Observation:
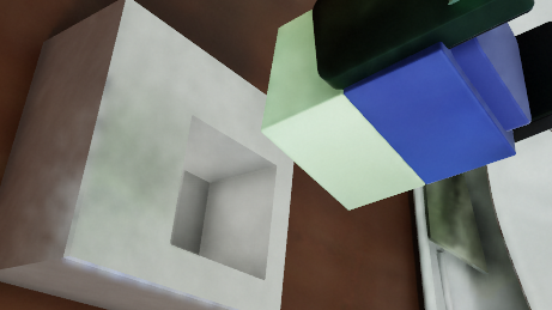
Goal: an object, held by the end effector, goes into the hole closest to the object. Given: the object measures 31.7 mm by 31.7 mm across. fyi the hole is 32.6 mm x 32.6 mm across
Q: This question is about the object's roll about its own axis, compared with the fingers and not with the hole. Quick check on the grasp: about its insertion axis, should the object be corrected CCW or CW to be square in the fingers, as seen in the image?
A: CCW

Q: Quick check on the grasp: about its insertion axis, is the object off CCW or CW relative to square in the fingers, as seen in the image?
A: CW

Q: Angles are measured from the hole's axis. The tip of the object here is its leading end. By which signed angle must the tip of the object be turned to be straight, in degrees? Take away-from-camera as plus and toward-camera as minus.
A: +4°

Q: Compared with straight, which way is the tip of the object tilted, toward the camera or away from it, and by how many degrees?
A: Toward the camera, 4°

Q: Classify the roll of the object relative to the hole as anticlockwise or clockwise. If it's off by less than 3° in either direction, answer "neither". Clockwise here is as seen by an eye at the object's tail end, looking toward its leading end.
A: Clockwise

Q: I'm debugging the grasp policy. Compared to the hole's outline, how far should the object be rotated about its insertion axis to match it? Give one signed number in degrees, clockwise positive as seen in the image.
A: -11°

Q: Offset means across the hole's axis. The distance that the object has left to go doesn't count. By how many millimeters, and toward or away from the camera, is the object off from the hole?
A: 4.1 mm away from the camera.

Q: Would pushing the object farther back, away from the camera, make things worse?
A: Yes

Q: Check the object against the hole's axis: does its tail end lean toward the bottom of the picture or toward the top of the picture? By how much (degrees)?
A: Up, 7°
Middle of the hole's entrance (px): [229, 200]
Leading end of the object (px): [313, 119]
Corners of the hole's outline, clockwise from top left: [192, 114], [277, 165], [265, 280], [169, 244]
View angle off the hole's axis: 48°
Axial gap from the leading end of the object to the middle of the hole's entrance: 27.2 mm
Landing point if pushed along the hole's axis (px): [226, 144]
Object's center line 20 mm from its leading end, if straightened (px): [390, 96]
